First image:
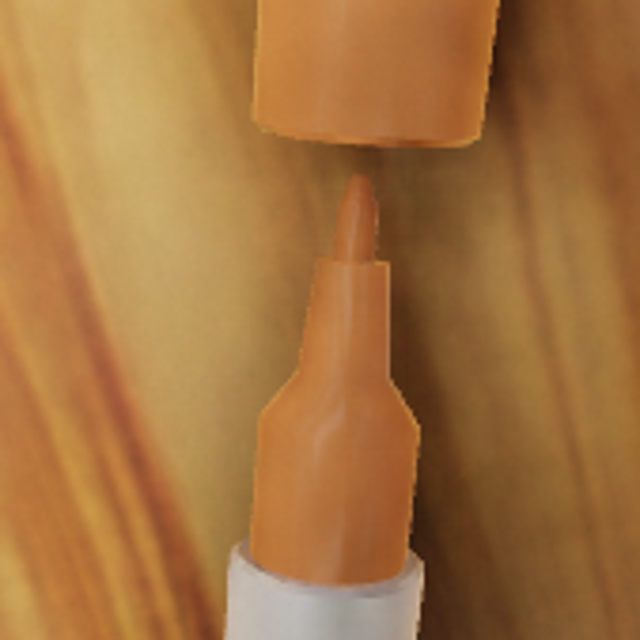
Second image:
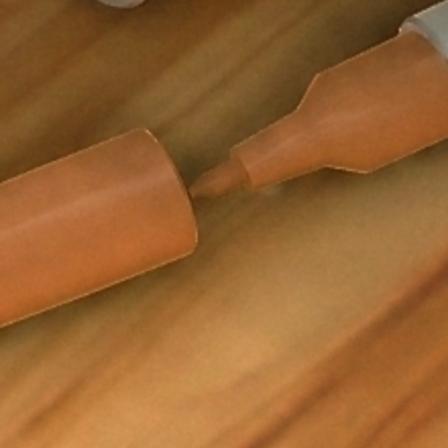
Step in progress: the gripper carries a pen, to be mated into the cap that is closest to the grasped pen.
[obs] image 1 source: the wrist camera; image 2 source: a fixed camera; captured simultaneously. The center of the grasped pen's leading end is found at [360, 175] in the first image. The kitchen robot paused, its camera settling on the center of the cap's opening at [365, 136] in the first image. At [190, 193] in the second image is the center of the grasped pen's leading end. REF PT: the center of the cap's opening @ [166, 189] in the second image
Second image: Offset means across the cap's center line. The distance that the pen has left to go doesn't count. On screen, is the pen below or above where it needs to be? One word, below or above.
below
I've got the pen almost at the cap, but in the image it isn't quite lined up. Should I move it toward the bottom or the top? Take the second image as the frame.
top
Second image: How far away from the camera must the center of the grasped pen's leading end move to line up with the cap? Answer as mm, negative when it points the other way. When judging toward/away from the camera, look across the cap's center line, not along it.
-1.9
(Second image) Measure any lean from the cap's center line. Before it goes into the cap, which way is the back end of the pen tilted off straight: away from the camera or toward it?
The back end is tilted 5.1° toward the camera.
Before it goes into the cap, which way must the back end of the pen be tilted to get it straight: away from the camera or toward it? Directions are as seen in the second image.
The back end must be tilted 5.1° away from the camera.
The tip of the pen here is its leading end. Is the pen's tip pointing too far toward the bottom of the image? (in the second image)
Yes
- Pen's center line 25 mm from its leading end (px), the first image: [326, 567]
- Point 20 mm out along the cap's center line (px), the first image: [334, 463]
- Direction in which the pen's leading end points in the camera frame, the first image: [0.06, -0.96, -0.27]
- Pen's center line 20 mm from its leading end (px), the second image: [393, 100]
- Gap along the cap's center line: 2.4 mm
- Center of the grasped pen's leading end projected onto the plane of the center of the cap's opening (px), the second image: [166, 203]
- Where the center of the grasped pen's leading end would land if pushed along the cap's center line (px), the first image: [364, 133]
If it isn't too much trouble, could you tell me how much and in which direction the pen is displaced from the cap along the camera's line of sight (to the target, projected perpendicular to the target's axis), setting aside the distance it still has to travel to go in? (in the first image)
2.2 mm away from the camera
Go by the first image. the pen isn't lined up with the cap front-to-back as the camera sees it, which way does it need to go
forward, toward the camera
